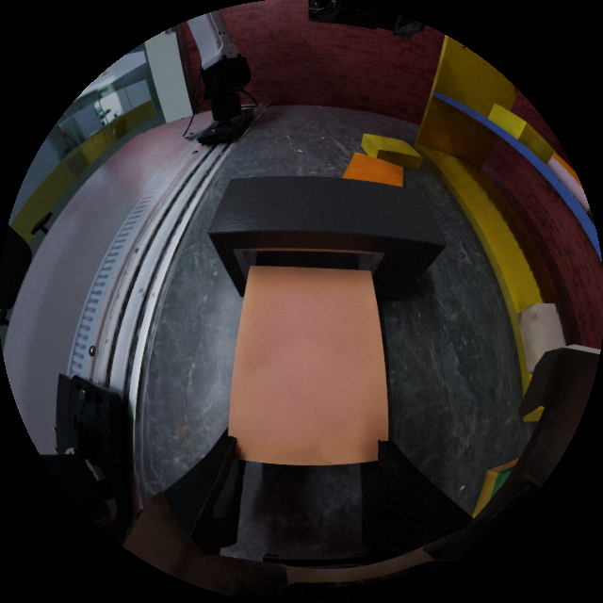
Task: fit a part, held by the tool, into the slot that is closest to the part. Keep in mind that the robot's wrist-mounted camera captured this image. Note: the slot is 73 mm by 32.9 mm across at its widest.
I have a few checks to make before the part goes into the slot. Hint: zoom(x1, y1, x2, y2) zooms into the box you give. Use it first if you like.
zoom(110, 200, 440, 530)
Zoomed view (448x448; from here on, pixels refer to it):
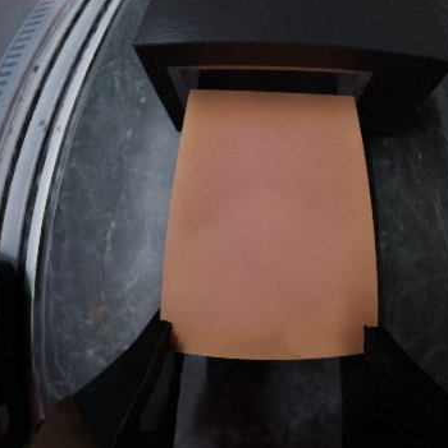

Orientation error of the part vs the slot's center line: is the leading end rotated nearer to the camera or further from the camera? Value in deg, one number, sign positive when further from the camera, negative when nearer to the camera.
3.8

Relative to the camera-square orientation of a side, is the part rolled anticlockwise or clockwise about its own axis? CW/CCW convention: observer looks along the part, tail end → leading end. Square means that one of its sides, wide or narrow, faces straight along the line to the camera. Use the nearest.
clockwise

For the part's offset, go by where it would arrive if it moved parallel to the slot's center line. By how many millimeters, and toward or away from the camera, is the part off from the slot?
10.0 mm away from the camera.

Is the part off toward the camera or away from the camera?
away from the camera

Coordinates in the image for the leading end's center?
(270,111)

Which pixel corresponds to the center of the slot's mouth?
(269,93)

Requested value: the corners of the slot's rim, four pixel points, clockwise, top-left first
(178,69), (361,74), (341,114), (193,110)

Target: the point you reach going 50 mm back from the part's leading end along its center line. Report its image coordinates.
(269,220)

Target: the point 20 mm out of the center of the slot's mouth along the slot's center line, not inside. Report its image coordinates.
(269,134)

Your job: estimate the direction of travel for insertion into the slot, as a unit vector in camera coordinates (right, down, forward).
[0.02, -0.91, 0.42]

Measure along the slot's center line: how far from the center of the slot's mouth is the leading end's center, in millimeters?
3.4 mm

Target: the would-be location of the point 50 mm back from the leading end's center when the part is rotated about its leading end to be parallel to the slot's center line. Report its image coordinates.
(270,221)

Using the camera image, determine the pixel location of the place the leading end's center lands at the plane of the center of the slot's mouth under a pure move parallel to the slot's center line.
(270,105)
